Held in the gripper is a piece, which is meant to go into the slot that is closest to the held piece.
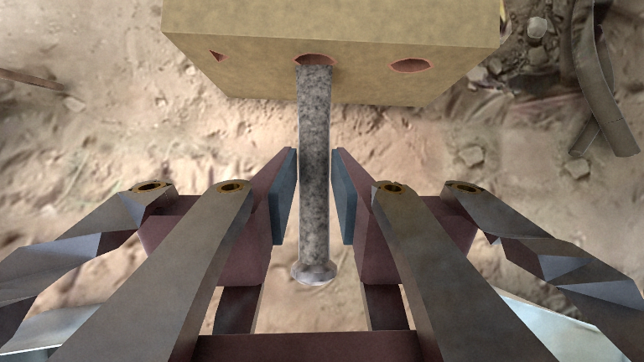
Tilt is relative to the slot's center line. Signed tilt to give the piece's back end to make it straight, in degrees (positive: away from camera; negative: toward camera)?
+4°
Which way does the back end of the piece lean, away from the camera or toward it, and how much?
Toward the camera, 4 degrees.
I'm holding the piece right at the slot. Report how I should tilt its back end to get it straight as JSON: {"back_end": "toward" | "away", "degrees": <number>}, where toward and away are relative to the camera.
{"back_end": "away", "degrees": 4}
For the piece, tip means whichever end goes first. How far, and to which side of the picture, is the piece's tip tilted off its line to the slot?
3° to the left
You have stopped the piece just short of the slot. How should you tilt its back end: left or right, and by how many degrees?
Left, 3°
